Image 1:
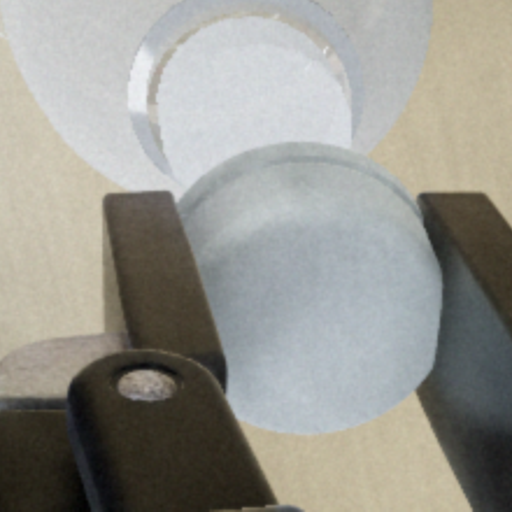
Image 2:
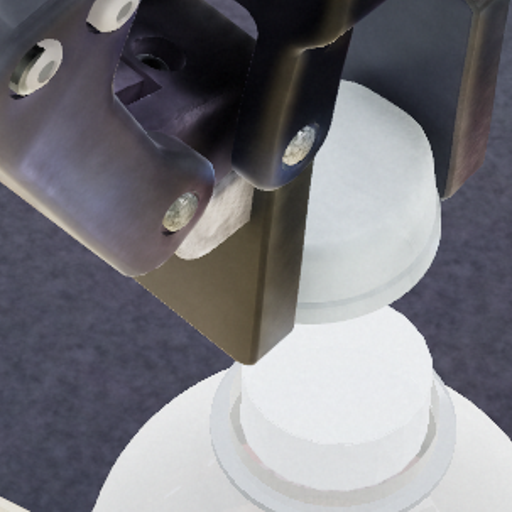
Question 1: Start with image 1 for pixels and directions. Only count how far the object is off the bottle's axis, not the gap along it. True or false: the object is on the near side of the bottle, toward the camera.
False

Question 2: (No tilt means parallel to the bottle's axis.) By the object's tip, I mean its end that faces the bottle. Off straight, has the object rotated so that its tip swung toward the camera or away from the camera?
Toward the camera
